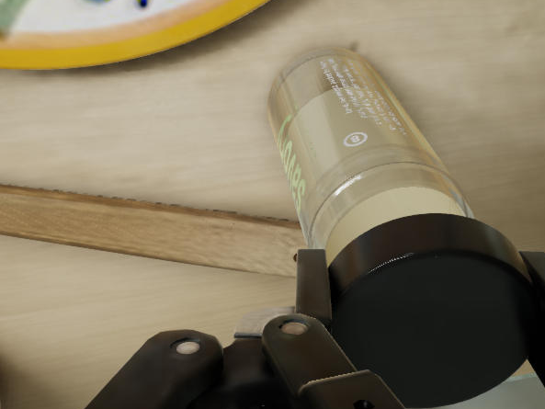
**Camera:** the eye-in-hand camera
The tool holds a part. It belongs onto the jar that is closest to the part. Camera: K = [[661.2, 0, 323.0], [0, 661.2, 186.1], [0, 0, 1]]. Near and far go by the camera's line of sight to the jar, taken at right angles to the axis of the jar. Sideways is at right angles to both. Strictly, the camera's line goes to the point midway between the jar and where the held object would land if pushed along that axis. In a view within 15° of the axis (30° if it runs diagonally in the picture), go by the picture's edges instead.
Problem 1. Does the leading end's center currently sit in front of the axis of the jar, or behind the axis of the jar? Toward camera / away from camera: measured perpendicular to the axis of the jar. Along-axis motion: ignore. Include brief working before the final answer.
Leading end at [422, 297], jar at [398, 251]
Gap along the axis ≈ 23.3 mm
Pushed straight on, it lands at [394, 241]
Its miss has a component of 10.9 px toward the viewer
Scale that way ≈ 2.79 px/mm
Offset = 10.9 / 2.79 = 3.9 mm
So: In front
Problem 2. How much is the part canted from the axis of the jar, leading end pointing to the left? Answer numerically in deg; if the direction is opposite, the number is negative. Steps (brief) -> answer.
Leading end at [422, 297]
10 mm back along its center line: [429, 327]
If it were straight, that would be at [436, 326]
The difference has a component of 6.3 px to the left
At about 4.37 px/mm, that's 6.3 / 4.37 = 1.4 mm
Its rear end leans asin(1.4 / 10) = 8° that way, so its leading end points to the right
So: -8
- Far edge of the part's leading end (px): [453, 362]
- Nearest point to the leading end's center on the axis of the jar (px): [426, 308]
